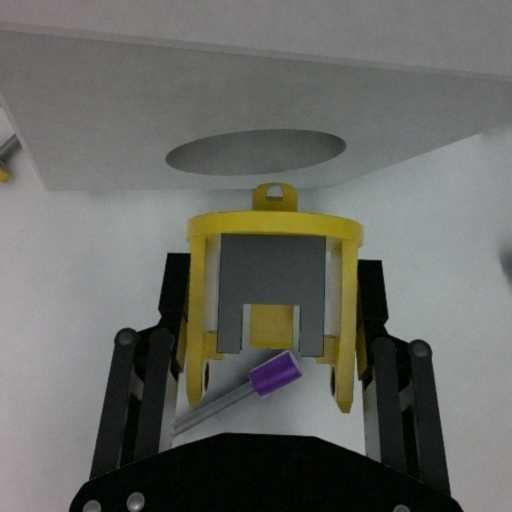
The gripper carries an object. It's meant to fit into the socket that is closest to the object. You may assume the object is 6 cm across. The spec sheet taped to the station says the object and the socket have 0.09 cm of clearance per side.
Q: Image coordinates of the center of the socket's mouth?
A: (255, 156)
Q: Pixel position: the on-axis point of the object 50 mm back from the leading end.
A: (271, 333)
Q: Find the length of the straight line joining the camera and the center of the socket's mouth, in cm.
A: 15.8 cm
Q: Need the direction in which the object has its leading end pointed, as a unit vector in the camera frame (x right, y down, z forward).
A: [0.03, -1.00, 0.09]
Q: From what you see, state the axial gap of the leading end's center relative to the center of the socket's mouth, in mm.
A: 11.0 mm
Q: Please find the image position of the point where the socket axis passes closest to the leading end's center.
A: (258, 188)
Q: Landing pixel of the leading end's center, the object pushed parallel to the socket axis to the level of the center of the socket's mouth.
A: (273, 155)
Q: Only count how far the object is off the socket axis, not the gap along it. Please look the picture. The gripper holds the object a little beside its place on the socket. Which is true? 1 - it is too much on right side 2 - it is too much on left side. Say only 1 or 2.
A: 1
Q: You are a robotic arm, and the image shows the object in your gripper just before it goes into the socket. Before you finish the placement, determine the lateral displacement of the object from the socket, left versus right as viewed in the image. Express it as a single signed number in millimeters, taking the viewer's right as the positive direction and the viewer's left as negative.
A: +5.9 mm
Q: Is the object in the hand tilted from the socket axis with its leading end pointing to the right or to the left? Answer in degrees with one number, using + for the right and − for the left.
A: 6
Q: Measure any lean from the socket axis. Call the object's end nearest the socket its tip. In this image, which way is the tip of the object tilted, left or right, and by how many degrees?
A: Right, 6 degrees
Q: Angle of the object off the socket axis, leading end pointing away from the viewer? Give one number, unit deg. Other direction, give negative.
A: 4
